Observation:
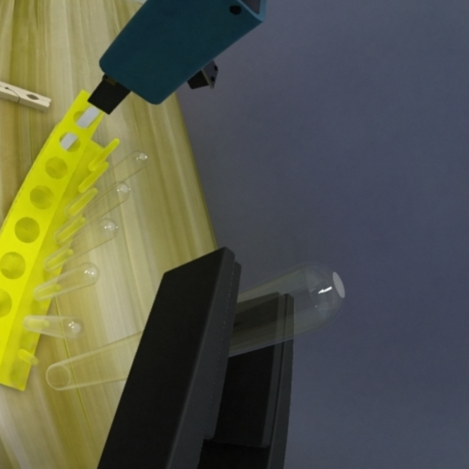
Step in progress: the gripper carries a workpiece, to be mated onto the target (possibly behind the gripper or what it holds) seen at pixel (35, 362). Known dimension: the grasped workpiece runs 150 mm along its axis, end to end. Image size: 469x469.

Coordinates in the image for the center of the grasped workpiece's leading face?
(58, 376)

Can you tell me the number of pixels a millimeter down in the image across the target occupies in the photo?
1.2

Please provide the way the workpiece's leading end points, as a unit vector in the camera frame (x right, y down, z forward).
[-0.67, 0.40, 0.62]

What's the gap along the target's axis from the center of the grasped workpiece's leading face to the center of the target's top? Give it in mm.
Can't tell exactly from nearly end-on: probably 70 to 97 mm. A side view would help.

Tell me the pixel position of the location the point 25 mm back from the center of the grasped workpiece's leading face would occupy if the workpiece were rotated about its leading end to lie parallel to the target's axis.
(72, 384)

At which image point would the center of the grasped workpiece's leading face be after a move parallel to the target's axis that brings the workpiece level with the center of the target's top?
(30, 359)

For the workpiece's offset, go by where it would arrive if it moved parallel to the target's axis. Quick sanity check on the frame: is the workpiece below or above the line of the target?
Above

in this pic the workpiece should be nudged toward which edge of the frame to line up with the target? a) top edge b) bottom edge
b

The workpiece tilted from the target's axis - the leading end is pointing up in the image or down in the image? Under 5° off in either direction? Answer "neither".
Down

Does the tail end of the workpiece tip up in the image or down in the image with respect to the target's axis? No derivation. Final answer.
Up

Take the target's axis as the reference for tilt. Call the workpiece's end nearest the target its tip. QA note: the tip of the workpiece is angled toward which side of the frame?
Left

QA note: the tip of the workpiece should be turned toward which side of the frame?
Right
